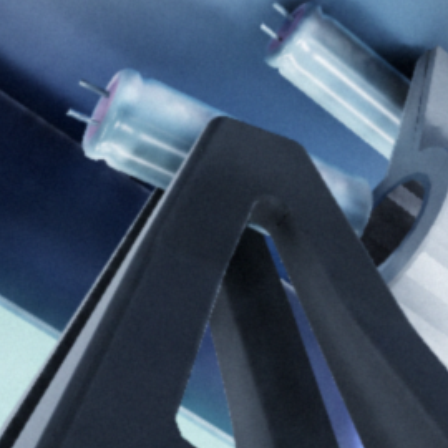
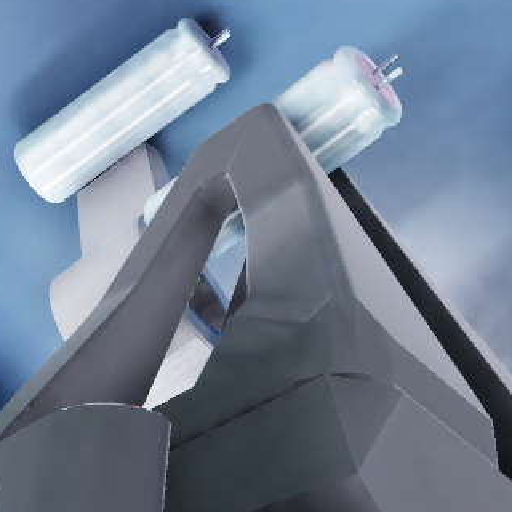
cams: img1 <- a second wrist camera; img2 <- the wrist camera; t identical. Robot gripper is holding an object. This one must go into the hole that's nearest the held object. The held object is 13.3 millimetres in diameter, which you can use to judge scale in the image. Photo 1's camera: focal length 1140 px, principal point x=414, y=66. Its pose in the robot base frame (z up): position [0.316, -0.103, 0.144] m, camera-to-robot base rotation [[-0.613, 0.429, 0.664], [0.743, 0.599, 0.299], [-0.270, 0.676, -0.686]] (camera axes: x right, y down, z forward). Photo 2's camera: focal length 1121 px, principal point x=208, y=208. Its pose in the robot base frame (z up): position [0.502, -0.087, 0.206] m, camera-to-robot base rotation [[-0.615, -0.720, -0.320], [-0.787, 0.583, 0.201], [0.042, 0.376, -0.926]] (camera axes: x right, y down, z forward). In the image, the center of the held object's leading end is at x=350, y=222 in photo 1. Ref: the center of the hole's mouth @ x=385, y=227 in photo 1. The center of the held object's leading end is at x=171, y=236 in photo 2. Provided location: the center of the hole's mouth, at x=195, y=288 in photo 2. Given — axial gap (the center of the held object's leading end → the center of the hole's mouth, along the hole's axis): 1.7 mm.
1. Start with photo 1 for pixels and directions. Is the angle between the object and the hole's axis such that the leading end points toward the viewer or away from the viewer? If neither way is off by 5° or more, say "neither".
neither

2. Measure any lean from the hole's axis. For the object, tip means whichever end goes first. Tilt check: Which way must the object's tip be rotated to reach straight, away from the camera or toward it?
The tip must be rotated 2.9° toward the camera.
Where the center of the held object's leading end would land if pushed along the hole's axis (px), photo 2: x=162, y=242
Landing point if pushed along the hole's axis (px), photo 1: x=359, y=228
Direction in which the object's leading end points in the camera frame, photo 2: [-0.73, 0.56, 0.39]
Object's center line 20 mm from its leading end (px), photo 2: x=267, y=162
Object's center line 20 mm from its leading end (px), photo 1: x=233, y=168
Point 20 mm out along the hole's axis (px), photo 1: x=277, y=147
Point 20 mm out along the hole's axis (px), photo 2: x=298, y=213
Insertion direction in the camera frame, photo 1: [0.74, 0.60, 0.30]

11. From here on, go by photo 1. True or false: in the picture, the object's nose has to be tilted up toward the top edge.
False

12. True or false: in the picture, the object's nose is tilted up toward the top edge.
True

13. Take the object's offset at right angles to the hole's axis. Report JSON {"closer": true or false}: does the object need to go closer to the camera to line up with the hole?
{"closer": true}

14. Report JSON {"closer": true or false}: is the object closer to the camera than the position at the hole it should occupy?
{"closer": false}
